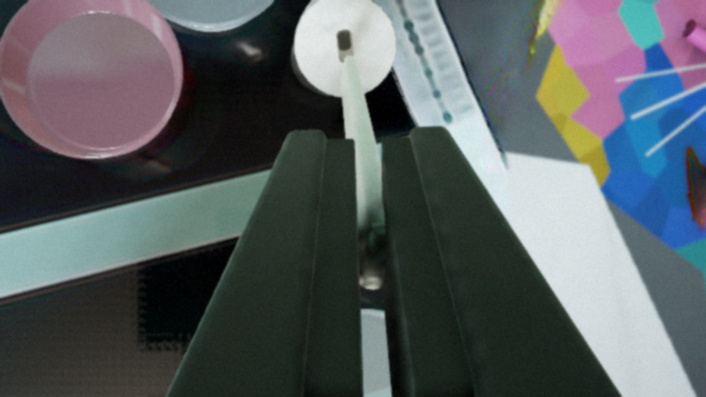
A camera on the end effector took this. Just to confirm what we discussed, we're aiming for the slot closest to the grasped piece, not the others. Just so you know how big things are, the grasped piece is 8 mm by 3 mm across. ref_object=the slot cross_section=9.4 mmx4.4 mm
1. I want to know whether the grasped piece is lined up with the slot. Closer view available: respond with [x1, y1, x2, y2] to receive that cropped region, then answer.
[300, 0, 420, 120]
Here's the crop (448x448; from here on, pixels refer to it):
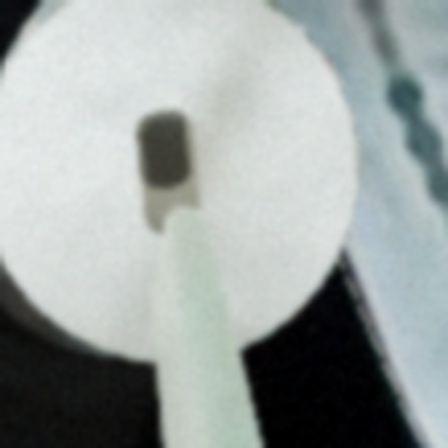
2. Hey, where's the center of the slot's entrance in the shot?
(168, 173)
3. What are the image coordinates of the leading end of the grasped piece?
(179, 266)
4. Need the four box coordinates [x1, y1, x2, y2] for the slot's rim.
[136, 110, 200, 235]
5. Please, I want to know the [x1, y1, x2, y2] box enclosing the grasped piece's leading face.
[151, 207, 208, 324]
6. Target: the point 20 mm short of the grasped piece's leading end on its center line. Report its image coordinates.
(188, 324)
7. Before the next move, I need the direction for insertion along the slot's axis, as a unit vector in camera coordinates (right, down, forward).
[-0.03, -0.33, 0.94]
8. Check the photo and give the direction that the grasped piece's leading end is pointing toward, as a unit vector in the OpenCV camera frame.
[-0.03, -0.35, 0.93]
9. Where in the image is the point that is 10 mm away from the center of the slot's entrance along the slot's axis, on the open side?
(171, 189)
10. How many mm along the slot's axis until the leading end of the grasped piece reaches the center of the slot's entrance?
Can't tell exactly from nearly end-on: about 20 to 41 mm. A side view would help.
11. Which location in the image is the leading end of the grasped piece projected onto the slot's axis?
(177, 216)
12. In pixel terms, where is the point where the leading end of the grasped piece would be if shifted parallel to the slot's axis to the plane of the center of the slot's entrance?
(171, 217)
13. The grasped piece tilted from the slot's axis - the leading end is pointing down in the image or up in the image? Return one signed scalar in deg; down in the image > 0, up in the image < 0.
-1
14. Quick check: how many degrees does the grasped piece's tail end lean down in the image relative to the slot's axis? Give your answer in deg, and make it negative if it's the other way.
+1
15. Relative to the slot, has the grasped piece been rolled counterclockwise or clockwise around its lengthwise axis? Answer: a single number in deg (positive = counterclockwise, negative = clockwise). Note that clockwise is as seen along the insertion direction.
-16
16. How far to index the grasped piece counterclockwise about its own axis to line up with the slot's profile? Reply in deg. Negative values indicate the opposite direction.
+16
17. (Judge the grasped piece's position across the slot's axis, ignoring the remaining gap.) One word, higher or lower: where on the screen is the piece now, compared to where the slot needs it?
lower
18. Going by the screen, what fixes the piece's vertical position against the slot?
Bring it higher
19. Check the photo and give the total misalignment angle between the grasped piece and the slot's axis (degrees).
1
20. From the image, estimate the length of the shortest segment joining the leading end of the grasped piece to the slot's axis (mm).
3
